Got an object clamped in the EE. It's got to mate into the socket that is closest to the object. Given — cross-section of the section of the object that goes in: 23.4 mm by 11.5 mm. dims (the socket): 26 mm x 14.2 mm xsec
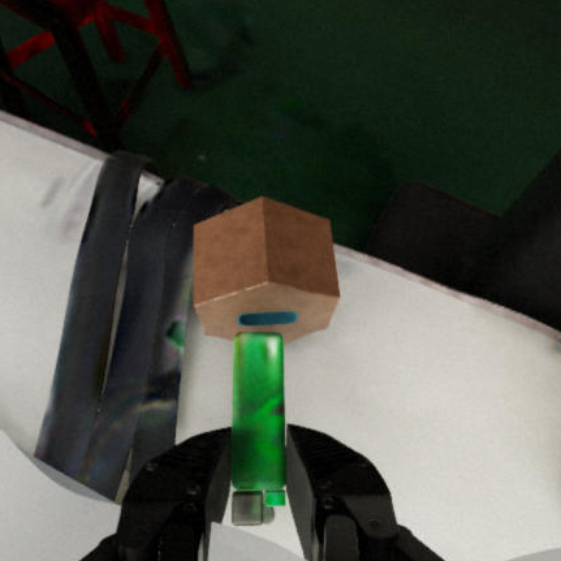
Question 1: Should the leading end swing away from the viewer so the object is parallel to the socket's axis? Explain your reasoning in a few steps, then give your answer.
If it were straight, the object would be seen about 70° from end-on
It's seen about 74° from end-on
Its back end leans 74 - 70 = 4° away from the viewer, so its leading end points toward the viewer
=> yes
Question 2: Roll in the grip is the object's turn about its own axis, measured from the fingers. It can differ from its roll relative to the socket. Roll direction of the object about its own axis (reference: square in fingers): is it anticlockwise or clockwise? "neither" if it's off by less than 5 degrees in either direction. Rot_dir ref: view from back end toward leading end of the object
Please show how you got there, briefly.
Across its leading end, its midline runs from x=235, y=332 to x=281, y=333
Square in the fingers, that would run from x=235, y=333 to x=281, y=333
So it's rolled about 2° clockwise
=> neither
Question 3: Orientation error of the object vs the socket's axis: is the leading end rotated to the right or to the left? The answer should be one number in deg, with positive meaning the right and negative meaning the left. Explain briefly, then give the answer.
Leading end at x=258, y=333
50 mm back along its center line: x=257, y=444
If it were straight, that would be at x=265, y=444
The difference has a component of 8.3 px to the left
At about 2.35 px/mm, that's 8.3 / 2.35 = 3.5 mm
Its back end leans asin(3.5 / 50) = 4° that way, so its leading end points to the right
=> +4
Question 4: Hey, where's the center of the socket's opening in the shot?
x=267, y=318
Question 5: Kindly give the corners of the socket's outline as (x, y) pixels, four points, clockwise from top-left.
x=238, y=314, x=296, y=311, x=294, y=323, x=240, y=326
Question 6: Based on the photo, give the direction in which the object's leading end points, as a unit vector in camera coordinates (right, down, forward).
[0.00, -0.96, 0.28]
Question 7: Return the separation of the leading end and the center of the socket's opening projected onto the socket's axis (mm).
6.0 mm
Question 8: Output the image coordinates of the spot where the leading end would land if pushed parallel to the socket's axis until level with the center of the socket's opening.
x=257, y=321
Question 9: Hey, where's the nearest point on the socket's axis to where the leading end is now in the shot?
x=268, y=330
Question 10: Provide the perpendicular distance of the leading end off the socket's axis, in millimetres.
5.3 mm
